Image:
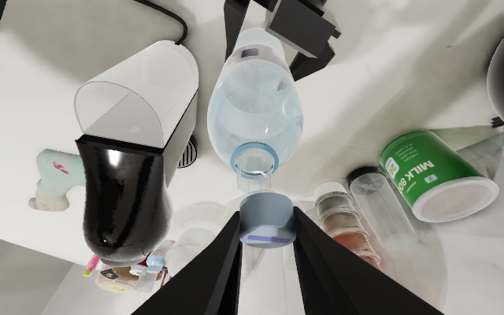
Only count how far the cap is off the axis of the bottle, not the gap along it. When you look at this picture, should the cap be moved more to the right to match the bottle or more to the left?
left
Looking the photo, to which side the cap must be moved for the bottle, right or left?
Left
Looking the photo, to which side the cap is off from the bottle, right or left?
Right
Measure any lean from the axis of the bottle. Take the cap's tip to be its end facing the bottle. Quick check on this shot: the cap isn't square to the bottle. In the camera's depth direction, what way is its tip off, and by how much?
Toward the camera, 6°
